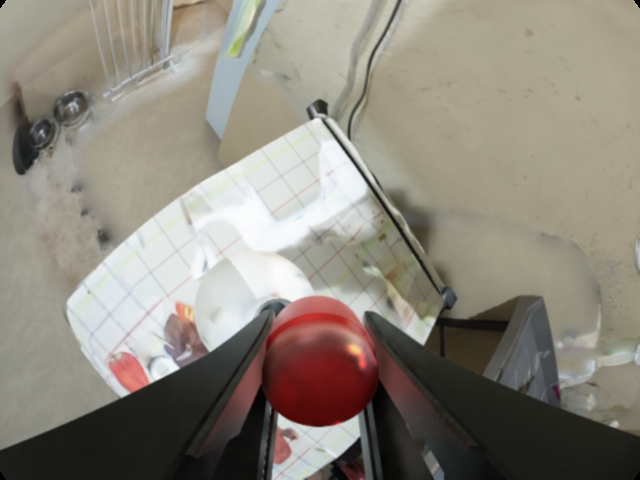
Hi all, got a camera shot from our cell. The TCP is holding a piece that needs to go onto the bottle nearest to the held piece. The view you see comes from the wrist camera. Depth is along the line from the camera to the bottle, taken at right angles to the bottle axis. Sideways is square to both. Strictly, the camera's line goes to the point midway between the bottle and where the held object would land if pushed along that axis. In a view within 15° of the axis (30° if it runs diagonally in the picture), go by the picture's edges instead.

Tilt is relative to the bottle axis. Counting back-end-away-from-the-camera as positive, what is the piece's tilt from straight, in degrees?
-16 degrees
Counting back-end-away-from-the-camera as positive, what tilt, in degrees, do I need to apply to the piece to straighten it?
16 degrees
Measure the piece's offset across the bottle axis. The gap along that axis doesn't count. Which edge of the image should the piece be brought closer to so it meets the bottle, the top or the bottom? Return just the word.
bottom
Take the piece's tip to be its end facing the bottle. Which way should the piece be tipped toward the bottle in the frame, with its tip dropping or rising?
dropping
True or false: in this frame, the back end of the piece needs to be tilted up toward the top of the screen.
True
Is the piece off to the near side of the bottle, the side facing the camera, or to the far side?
far
